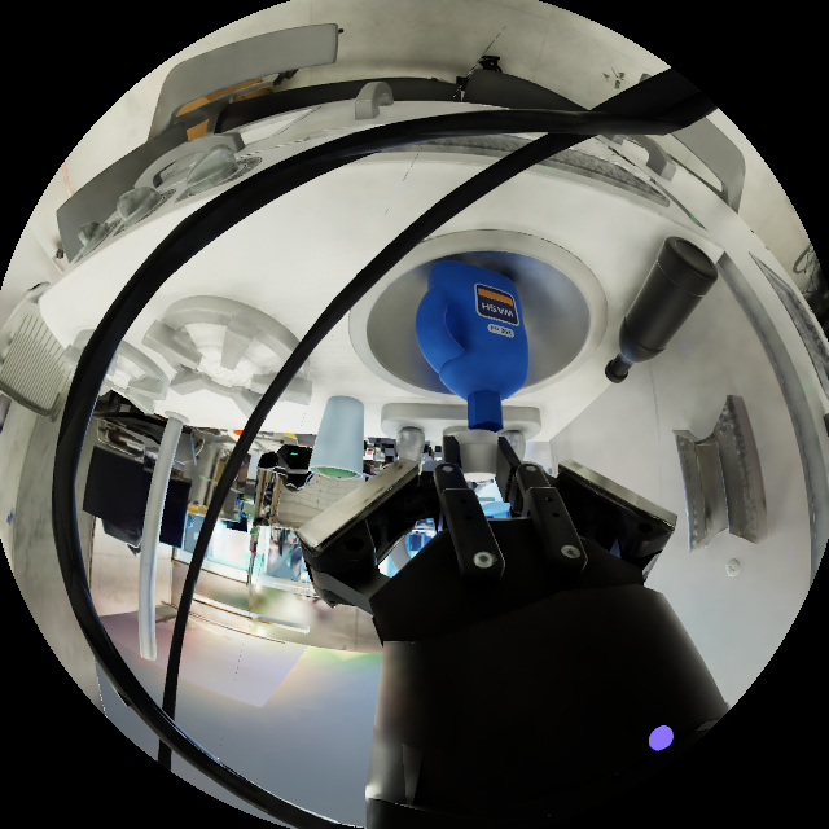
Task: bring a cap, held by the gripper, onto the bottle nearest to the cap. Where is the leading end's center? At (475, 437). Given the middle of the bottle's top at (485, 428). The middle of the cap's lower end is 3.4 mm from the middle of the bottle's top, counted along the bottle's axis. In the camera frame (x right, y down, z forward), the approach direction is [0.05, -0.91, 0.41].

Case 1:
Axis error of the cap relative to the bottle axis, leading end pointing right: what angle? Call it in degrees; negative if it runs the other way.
0
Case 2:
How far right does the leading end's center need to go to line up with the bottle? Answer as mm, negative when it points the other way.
6
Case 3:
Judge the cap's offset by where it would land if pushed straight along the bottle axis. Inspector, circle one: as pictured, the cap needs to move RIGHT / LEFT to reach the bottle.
Right
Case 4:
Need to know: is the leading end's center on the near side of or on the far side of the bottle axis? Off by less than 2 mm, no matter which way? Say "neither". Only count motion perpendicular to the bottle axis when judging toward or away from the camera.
far side
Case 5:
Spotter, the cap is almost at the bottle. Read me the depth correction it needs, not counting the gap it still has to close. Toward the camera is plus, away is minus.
+6 mm
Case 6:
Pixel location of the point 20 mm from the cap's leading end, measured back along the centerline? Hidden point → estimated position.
(476, 472)
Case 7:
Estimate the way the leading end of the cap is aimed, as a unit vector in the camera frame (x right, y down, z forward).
[0.05, -0.90, 0.43]
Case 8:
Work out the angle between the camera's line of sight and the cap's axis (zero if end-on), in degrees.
69°
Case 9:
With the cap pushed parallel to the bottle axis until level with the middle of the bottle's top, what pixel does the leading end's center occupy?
(475, 432)
